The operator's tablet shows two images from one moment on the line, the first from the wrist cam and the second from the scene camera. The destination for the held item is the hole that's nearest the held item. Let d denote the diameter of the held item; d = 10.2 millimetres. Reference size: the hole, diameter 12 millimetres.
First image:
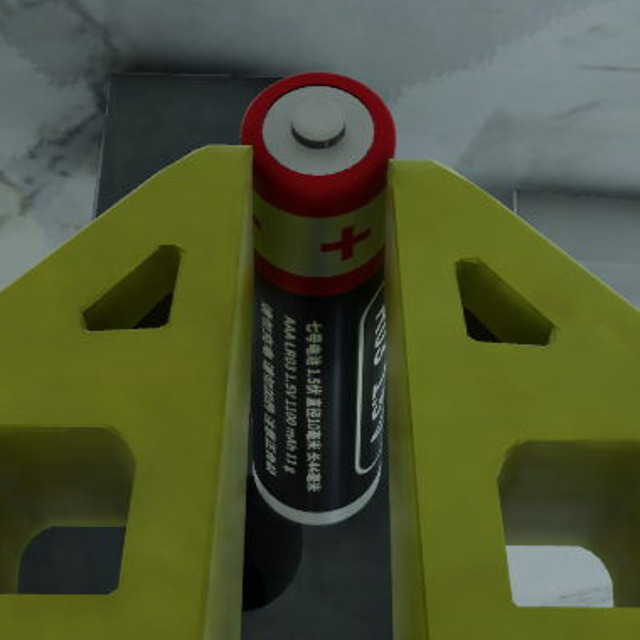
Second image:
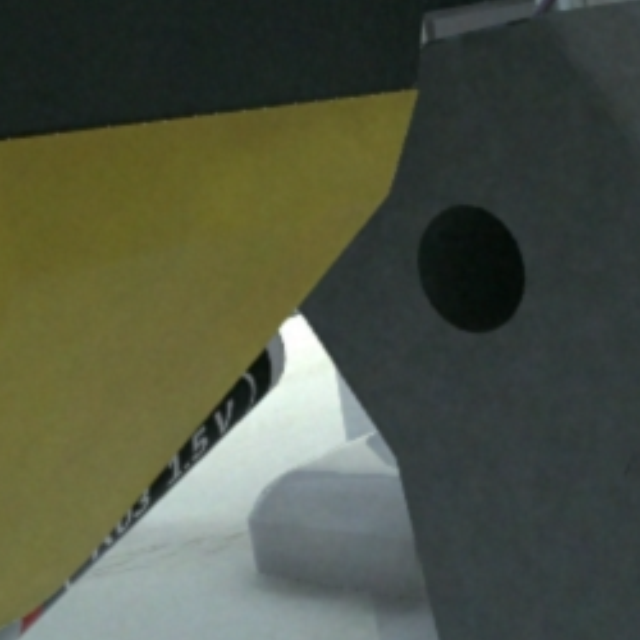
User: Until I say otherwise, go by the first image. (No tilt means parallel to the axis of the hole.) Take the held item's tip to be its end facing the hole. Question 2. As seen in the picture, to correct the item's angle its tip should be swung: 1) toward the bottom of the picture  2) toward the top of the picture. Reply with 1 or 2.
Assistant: 2
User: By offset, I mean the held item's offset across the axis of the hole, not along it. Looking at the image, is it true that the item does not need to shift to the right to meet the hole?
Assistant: Yes
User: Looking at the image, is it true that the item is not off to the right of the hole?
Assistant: No
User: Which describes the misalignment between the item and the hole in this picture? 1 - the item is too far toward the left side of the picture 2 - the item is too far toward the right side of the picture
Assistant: 2
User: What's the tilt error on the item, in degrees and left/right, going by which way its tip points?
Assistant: 8.1° right
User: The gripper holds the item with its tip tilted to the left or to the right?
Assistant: The tip is tilted to the right.
